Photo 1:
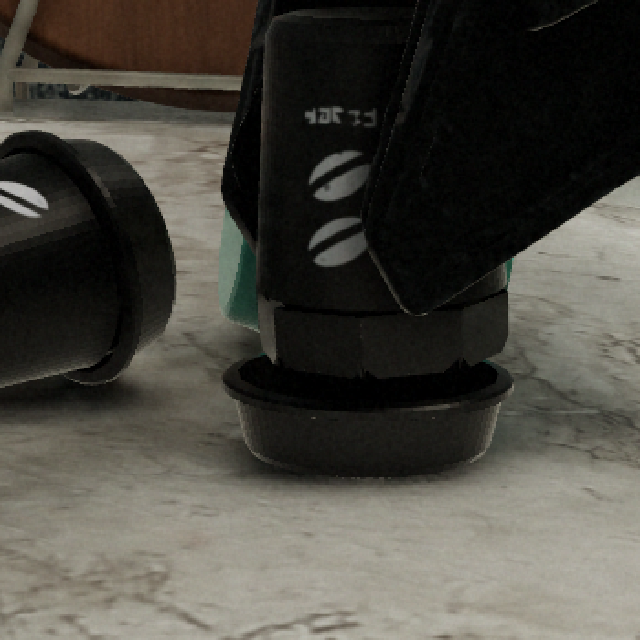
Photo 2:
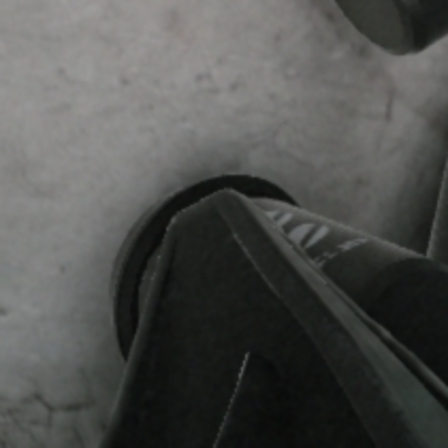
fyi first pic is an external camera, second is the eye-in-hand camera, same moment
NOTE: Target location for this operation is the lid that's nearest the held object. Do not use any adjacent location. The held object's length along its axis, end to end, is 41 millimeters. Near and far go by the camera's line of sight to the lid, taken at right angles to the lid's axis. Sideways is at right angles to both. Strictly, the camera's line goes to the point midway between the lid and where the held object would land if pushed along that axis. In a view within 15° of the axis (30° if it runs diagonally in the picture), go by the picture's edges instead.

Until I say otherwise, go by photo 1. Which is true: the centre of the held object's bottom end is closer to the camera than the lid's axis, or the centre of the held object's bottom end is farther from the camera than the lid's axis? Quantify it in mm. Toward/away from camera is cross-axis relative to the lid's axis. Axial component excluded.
Closer, 2 mm
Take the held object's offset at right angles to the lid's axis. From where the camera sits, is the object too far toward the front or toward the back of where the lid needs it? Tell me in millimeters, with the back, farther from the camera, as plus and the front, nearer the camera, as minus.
-2 mm
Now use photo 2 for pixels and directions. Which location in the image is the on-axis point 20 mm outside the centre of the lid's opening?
(305, 333)
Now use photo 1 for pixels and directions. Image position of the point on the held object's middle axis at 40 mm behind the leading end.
(373, 21)
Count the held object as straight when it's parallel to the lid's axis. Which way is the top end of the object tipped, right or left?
It's tipped left.
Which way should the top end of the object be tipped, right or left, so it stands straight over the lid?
It should be tipped right.
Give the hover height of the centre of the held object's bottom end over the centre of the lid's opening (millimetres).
4 mm
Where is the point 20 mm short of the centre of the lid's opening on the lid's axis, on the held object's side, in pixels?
(371, 215)
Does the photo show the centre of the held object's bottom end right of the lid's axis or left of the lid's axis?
Right
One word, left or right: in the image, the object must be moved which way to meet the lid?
left
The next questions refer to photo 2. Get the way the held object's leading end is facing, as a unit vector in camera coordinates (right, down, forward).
[-0.60, 0.00, 0.80]
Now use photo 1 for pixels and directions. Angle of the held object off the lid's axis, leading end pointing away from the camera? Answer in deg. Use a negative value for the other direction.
+2
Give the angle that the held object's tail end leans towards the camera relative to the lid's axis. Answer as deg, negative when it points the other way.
+2
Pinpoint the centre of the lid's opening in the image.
(369, 372)
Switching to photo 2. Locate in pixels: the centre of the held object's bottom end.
(226, 297)
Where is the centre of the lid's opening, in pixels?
(227, 295)
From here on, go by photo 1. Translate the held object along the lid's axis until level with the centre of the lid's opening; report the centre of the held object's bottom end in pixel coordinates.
(383, 376)
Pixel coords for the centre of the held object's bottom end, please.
(383, 346)
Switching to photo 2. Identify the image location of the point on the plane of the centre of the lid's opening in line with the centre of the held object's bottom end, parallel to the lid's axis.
(212, 291)
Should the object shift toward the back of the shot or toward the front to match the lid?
Toward the back
